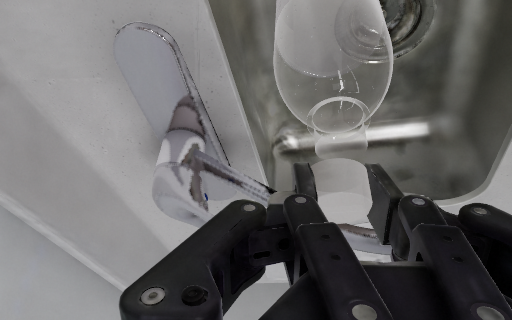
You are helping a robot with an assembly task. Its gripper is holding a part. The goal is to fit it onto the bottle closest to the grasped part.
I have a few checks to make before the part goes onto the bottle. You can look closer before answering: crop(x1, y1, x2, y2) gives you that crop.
crop(240, 60, 400, 220)
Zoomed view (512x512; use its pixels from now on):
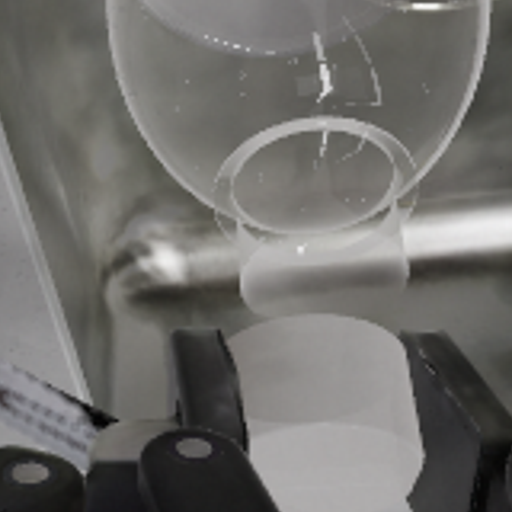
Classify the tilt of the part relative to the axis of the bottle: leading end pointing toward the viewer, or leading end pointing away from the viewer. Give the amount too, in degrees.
Toward, 4°
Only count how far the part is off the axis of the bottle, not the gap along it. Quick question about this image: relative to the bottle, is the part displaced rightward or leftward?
It's displaced leftward.
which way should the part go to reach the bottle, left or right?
right
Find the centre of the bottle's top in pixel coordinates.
(314, 201)
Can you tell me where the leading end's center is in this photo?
(304, 372)
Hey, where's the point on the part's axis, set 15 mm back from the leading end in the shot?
(314, 462)
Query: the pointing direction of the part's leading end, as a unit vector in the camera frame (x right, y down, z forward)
[0.03, -0.81, 0.58]
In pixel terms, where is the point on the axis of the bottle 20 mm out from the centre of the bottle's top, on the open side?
(325, 293)
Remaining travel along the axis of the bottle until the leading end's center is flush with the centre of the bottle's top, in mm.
34 mm
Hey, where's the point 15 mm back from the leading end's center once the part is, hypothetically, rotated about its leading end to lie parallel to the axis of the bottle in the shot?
(312, 459)
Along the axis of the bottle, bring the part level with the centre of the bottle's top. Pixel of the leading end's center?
(288, 205)
